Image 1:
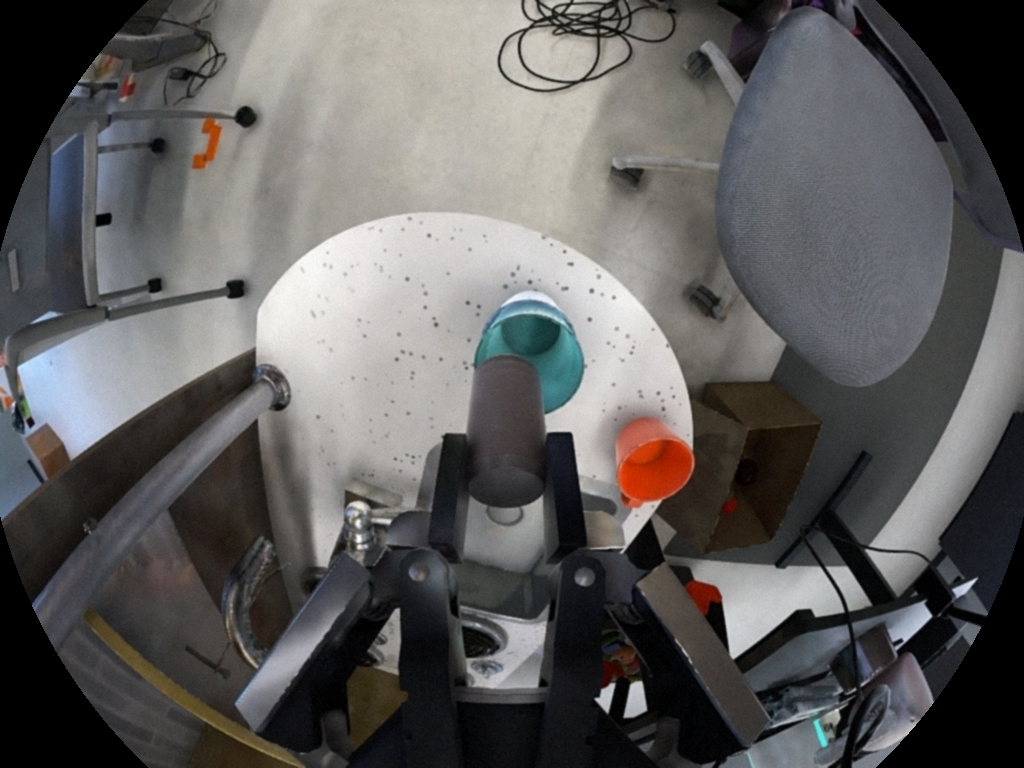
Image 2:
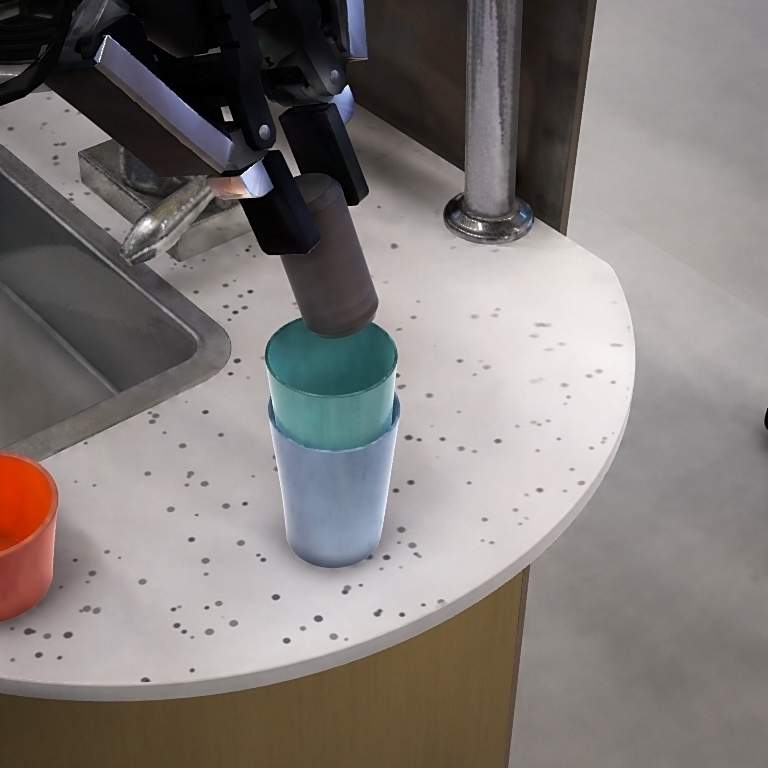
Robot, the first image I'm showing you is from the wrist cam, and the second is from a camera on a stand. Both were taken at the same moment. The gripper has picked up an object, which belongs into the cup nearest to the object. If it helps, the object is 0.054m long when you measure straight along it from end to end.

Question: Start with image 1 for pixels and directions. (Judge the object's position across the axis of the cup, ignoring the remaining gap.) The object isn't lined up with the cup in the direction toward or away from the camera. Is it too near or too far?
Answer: Too far

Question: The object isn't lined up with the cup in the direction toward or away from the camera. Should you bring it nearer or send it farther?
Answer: Nearer

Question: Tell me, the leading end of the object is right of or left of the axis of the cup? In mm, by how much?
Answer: left, 9.0 mm

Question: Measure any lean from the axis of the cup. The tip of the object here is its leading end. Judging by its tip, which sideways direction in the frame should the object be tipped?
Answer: Right

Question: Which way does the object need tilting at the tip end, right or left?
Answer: Right

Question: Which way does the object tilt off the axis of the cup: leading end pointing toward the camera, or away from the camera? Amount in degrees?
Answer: toward, 16.7 degrees

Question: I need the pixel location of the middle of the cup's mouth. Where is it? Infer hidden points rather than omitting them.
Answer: (529, 367)

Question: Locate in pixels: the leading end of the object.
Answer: (506, 376)

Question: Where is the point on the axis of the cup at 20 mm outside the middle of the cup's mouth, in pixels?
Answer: (528, 386)

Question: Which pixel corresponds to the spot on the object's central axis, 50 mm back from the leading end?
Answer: (506, 479)

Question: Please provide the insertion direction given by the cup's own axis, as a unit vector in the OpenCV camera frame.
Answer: [0.06, -0.40, 0.91]

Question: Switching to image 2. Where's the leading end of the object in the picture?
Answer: (344, 319)

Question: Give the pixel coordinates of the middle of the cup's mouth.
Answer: (331, 354)

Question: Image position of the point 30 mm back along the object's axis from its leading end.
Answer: (319, 249)

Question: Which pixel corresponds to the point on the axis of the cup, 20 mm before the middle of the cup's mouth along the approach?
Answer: (331, 309)

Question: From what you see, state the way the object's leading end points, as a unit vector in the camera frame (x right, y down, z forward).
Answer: [0.27, 0.80, 0.54]

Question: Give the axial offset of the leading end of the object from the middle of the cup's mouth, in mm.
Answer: 9.5 mm

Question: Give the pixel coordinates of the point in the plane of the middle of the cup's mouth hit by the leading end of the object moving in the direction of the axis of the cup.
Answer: (344, 340)

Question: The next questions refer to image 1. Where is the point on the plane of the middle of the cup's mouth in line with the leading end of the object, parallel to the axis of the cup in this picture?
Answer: (507, 368)
